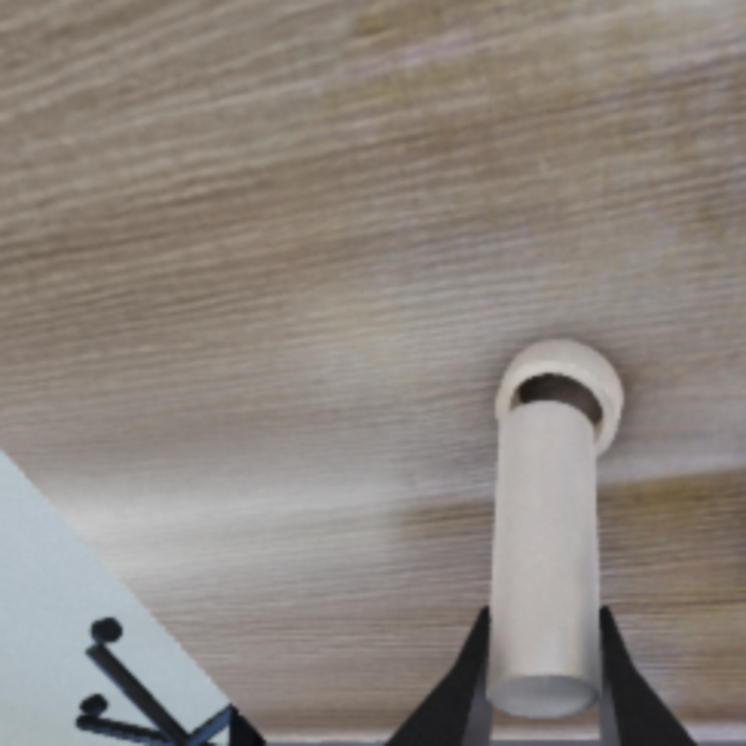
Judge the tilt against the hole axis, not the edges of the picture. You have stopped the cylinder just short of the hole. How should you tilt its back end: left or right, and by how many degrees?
Left, 14°
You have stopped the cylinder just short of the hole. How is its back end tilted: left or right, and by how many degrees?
Right, 14°
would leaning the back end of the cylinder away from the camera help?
no
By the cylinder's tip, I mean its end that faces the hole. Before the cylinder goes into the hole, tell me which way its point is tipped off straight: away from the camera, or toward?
Toward
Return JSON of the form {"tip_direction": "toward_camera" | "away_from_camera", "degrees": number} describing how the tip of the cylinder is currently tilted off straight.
{"tip_direction": "toward_camera", "degrees": 10}
